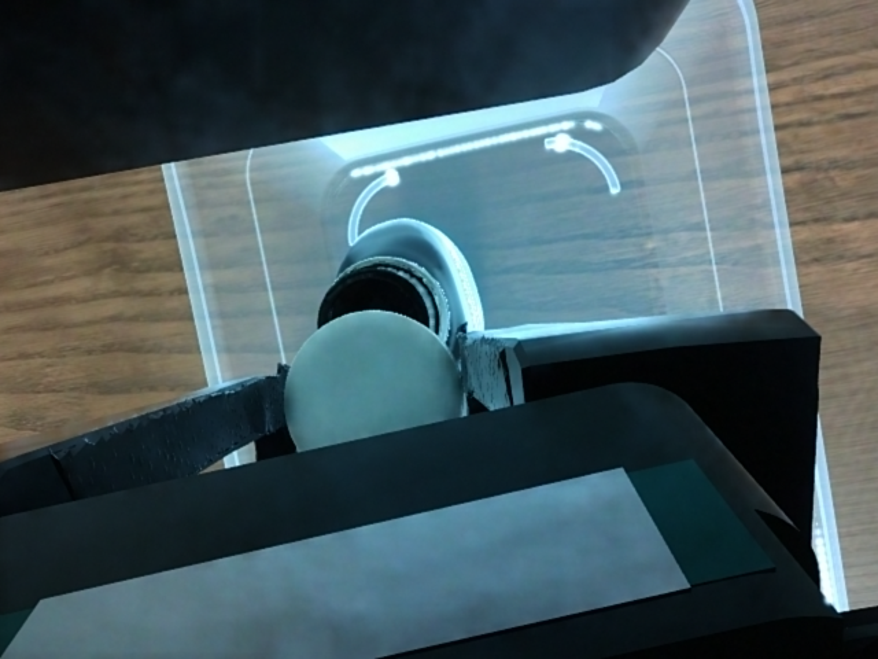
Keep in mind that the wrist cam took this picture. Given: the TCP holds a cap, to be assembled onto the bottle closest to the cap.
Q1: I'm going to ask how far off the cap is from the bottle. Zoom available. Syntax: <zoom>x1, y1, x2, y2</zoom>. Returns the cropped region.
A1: <zoom>220, 190, 580, 550</zoom>
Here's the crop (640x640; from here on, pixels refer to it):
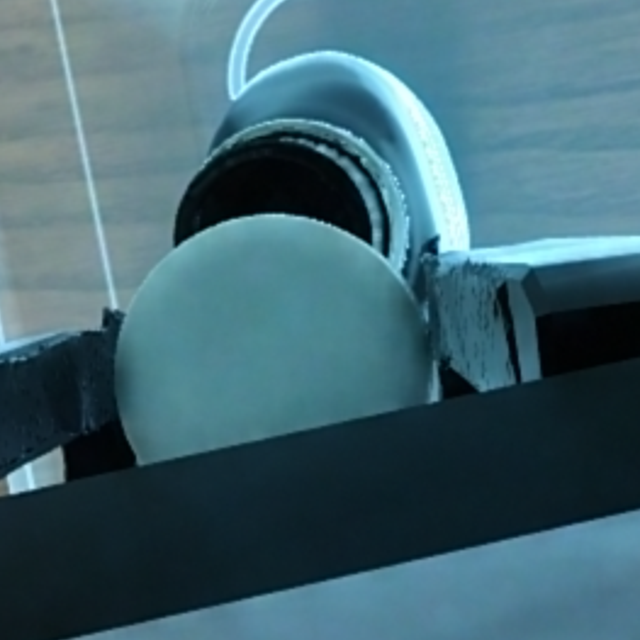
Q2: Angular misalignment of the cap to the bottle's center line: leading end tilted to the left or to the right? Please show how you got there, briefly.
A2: Leading end at (289, 365)
10 mm back along its center line: (277, 370)
If it were straight, that would be at (268, 386)
The difference has a component of 9.3 px to the right
At about 10.42 px/mm, that's 9.3 / 10.42 = 0.9 mm
Its back end leans asin(0.9 / 10) = 5° that way, so its leading end points to the left
Answer: Left
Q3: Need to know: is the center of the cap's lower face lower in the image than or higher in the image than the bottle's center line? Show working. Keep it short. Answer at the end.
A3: Leading end at (289, 365), bottle at (271, 241)
Gap along the axis ≈ 18.7 mm
Pushed straight on, it lands at (321, 335)
Its miss has a component of 93.4 px toward the bottom of the picture
Scale that way ≈ 8.34 px/mm
Offset = 93.4 / 8.34 = 11.2 mm
Answer: Lower
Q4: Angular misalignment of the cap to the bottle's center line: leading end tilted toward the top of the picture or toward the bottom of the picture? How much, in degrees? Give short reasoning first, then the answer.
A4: Leading end at (289, 365)
10 mm back along its center line: (277, 370)
If it were straight, that would be at (268, 386)
The difference has a component of 15.7 px toward the top of the picture
At about 10.47 px/mm, that's 15.7 / 10.47 = 1.5 mm
Its back end leans asin(1.5 / 10) = 9° that way, so its leading end points toward the bottom of the picture
Answer: Down, 9 degrees
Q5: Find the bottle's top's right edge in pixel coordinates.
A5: (373, 242)
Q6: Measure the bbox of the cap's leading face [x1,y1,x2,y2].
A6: [146, 222, 433, 510]
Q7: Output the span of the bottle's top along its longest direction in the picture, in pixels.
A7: 206 px
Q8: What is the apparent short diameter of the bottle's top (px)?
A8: 198 px
